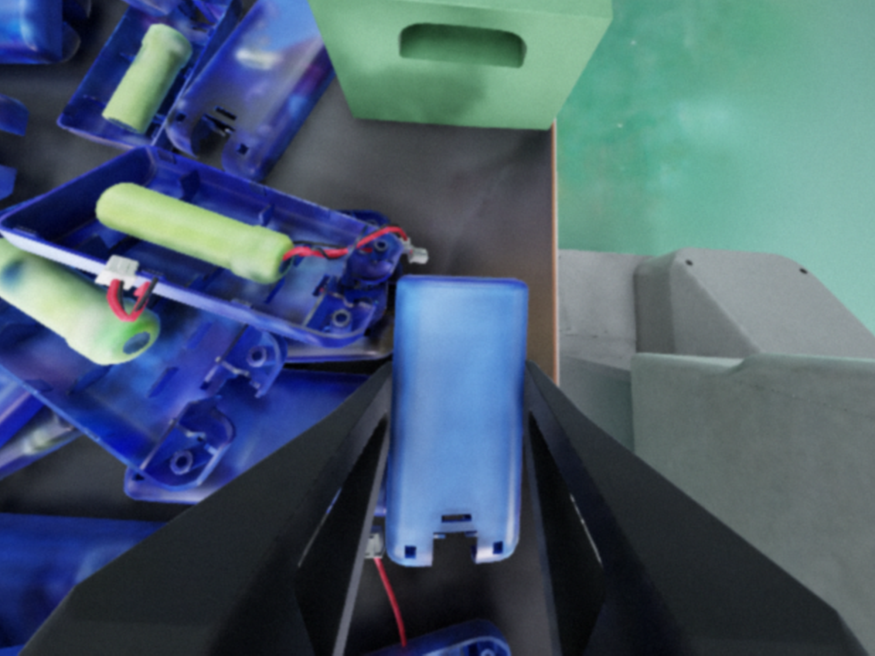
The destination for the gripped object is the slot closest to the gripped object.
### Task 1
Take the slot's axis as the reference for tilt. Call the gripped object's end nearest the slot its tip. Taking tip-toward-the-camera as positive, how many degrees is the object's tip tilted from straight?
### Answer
12 degrees
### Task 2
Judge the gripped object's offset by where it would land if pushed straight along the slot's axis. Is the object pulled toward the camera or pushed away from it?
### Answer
pushed
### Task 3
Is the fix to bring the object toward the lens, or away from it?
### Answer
Toward the lens, 11.3 mm.
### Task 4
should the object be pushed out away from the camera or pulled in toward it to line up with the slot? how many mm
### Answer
pulled in toward the camera, 11.3 mm
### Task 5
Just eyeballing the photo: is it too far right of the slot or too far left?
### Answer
It's too far right.
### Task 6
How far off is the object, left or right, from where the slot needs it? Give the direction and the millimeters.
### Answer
2.7 mm right
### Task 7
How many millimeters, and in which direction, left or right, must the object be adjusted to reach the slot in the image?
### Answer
2.7 mm, left
